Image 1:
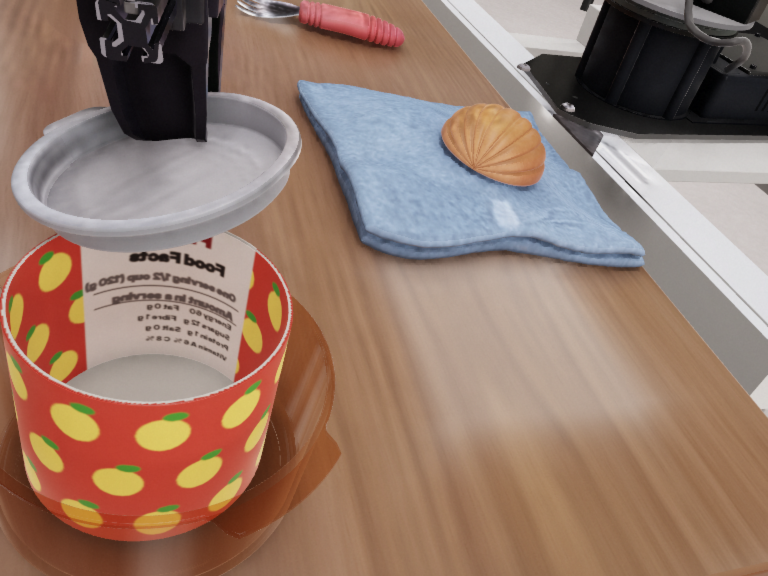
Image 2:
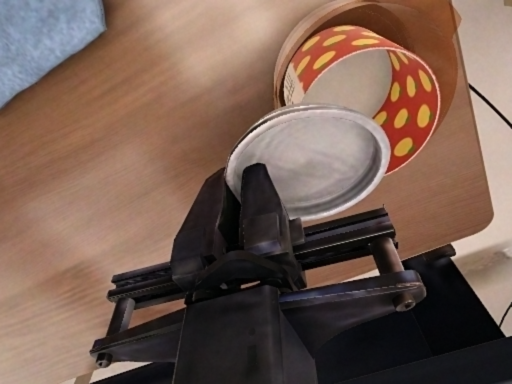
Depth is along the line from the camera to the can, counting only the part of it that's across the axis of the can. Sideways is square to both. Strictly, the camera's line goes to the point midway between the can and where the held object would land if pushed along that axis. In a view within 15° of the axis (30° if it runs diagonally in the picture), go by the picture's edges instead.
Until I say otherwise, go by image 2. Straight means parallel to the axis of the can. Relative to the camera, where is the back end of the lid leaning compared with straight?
Away from the camera
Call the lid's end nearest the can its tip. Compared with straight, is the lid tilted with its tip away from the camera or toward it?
It's tilted with its tip toward the camera.
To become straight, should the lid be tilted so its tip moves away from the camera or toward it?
It should be tilted so its tip moves away from the camera.
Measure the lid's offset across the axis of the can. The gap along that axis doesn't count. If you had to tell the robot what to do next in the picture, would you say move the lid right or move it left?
I'd say move it right.
